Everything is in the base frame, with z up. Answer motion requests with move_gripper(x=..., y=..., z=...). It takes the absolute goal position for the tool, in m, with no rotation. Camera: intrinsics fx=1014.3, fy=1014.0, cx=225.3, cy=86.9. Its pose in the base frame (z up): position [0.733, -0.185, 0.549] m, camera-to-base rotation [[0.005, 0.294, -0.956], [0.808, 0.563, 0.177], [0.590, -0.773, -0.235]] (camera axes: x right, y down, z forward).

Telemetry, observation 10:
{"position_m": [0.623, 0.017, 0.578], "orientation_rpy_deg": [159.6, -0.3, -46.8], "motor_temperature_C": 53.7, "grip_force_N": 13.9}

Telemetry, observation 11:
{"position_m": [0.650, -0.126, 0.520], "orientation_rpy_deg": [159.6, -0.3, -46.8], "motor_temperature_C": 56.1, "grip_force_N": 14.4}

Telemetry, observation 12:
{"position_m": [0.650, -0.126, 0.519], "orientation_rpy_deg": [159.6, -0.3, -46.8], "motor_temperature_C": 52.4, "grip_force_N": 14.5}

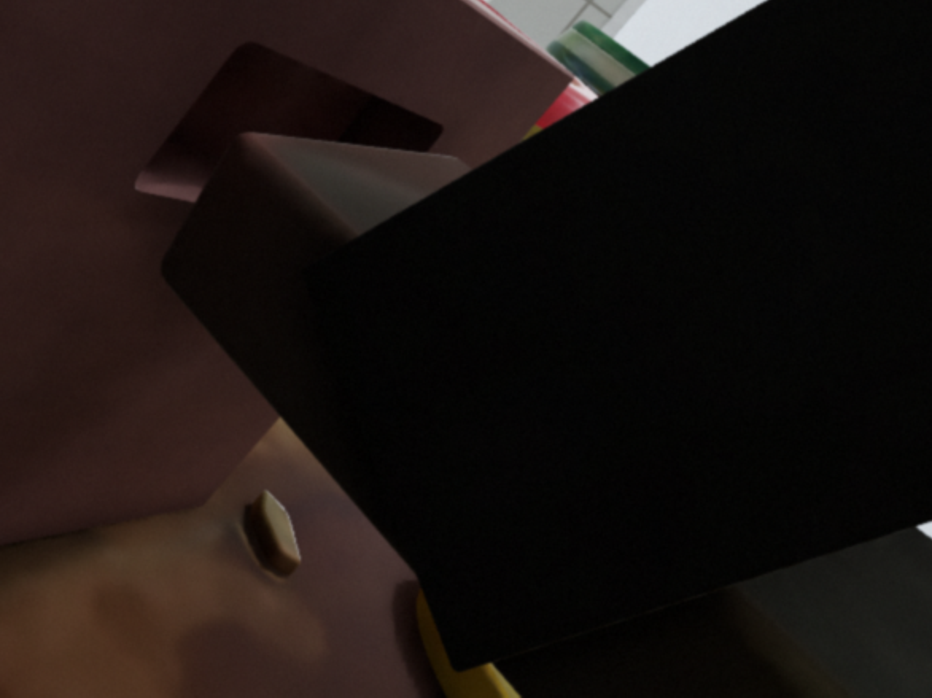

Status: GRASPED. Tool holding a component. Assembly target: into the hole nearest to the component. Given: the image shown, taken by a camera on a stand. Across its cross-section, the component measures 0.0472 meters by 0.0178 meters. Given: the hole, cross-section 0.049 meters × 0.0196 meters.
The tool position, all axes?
[0.650, -0.126, 0.519]
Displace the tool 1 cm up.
move_gripper(x=0.650, y=-0.126, z=0.529)
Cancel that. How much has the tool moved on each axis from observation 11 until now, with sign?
[0.000, 0.000, -0.001]
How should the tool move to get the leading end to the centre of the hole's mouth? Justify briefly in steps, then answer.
Now at [0.650, -0.126, 0.519]
Move by [-0.004, -0.003, 0.003]
x: 0.650 - 0.004 = 0.646
y: -0.126 - 0.003 = -0.129
z: 0.519 + 0.003 = 0.522
Final answer: move_gripper(x=0.646, y=-0.129, z=0.522)
